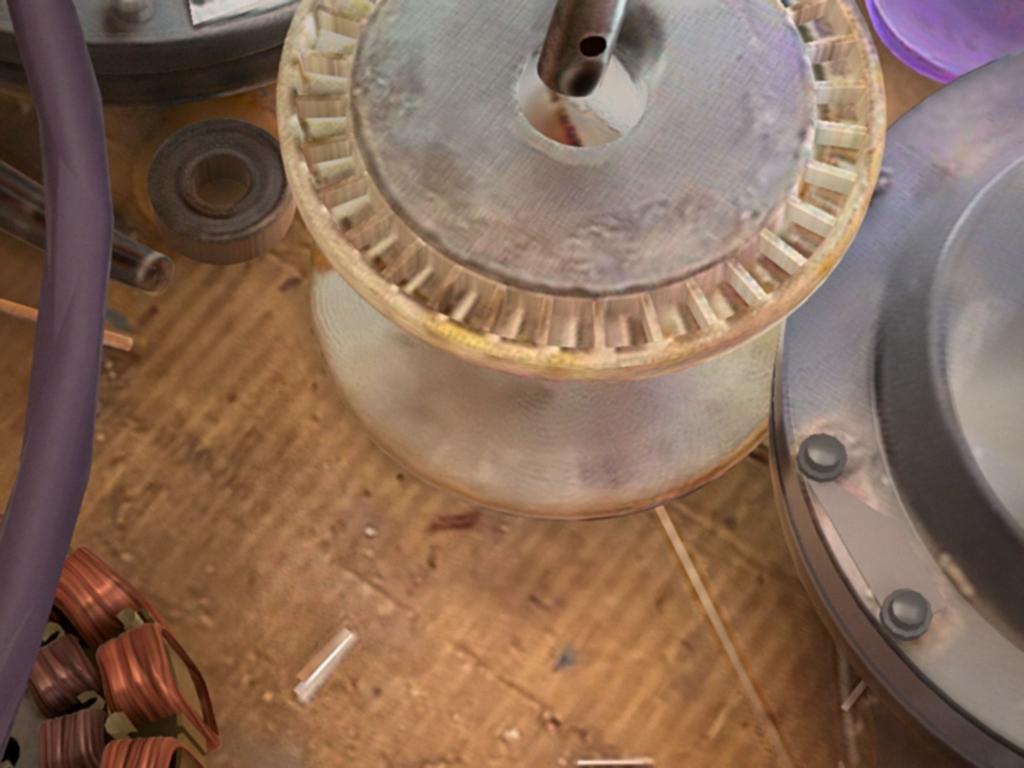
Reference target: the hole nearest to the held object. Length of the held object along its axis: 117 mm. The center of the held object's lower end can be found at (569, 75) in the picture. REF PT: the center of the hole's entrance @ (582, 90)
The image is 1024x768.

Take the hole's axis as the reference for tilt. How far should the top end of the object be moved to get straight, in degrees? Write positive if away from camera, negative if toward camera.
-17°
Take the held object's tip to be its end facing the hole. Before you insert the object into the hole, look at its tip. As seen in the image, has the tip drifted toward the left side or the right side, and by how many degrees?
The left side, 10 degrees
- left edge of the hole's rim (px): (516, 85)
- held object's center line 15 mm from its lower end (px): (587, 19)
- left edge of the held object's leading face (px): (536, 67)
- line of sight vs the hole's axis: 33°
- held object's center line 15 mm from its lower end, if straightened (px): (572, 33)
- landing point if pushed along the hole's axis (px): (567, 89)
